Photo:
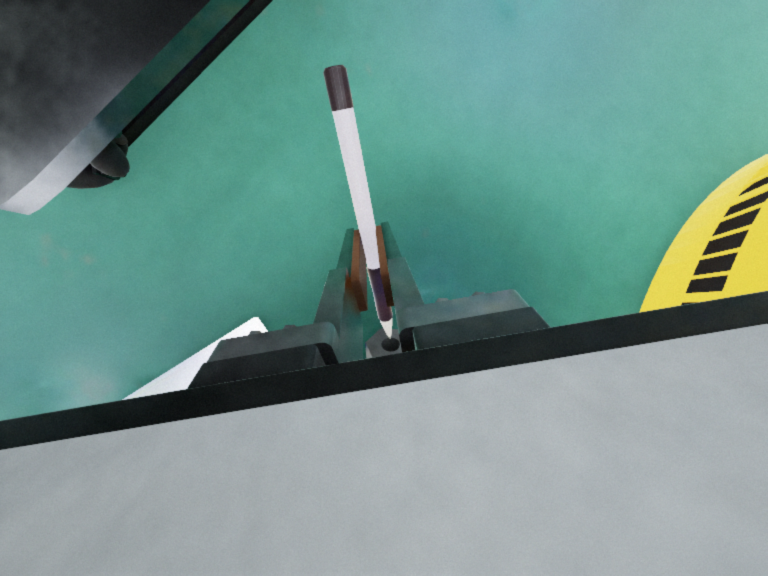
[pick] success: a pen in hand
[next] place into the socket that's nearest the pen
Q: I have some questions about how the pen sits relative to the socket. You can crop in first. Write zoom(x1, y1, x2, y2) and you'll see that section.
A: zoom(340, 280, 440, 380)
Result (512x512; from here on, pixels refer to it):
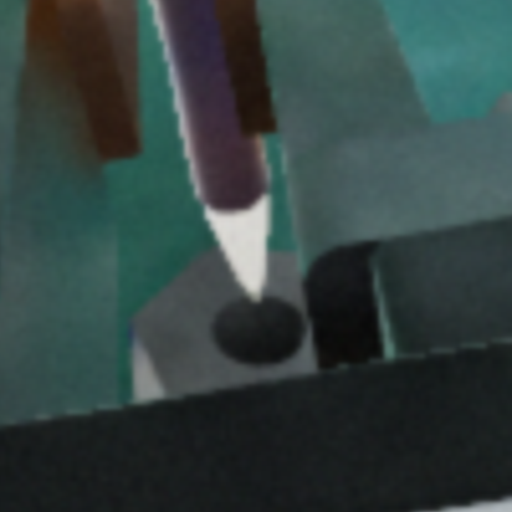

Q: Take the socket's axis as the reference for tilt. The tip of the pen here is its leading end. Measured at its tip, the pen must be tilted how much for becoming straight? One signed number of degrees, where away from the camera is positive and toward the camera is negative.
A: -2°

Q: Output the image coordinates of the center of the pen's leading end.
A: (257,301)

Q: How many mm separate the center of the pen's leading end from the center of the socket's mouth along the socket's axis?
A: 1 mm

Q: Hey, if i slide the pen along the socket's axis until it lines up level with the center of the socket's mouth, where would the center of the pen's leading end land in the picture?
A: (257,308)

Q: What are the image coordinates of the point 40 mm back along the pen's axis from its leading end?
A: (206,59)

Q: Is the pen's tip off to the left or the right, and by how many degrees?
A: The right, 8°

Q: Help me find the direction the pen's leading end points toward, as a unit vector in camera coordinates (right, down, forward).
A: [0.15, 0.79, 0.59]

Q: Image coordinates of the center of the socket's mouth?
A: (258,329)

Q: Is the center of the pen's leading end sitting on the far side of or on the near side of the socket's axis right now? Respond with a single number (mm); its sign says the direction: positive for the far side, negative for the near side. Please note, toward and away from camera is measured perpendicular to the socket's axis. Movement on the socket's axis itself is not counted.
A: 4

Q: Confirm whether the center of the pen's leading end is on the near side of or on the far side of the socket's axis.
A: far side
